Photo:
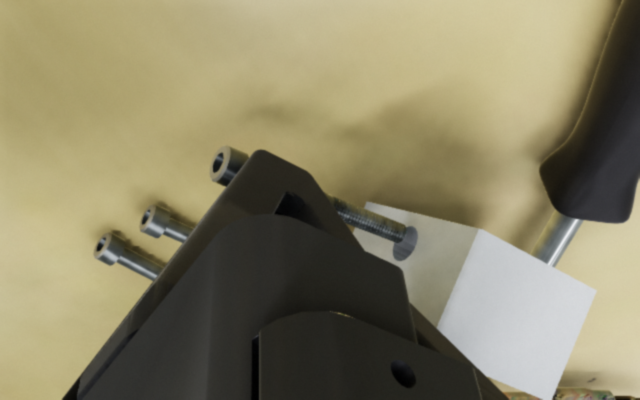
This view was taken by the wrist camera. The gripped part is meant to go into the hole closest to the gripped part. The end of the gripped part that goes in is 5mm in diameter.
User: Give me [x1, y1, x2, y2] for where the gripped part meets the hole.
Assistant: [300, 170, 430, 300]
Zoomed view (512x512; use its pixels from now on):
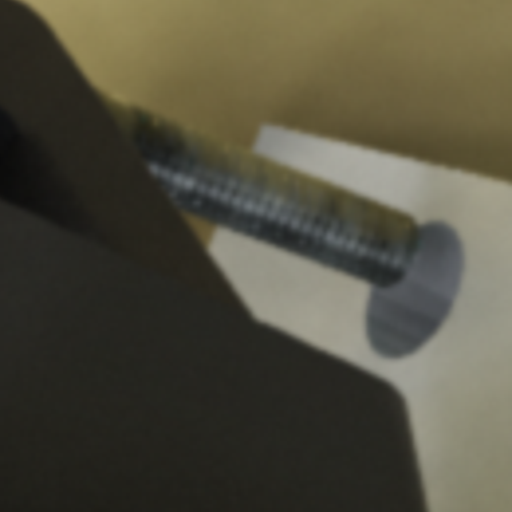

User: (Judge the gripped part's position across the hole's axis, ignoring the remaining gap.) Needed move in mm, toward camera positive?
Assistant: 1.6 mm

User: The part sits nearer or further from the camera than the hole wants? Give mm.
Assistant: Further, 1.6 mm.

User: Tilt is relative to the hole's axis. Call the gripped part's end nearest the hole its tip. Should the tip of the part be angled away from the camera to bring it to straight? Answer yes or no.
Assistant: no

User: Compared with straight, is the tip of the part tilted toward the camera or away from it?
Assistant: The tip is tilted 5° away from the camera.

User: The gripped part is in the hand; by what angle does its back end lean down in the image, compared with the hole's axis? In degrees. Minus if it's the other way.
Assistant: 4

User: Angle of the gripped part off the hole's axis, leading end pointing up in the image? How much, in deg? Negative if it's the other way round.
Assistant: 4

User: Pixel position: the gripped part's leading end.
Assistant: [398, 251]

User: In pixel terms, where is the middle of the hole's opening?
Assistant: [413, 289]

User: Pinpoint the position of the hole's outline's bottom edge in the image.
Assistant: [380, 357]

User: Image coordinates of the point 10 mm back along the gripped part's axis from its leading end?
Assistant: [276, 204]

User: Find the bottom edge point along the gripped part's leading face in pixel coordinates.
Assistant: [382, 288]

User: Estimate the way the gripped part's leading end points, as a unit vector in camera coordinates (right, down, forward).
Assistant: [0.80, 0.31, 0.51]

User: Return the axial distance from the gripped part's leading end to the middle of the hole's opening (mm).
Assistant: 1.3

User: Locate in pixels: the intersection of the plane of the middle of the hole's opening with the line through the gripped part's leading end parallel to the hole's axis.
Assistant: [413, 259]

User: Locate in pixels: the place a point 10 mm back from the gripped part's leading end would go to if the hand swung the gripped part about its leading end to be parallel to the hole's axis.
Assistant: [273, 189]

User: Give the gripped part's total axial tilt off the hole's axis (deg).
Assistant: 7
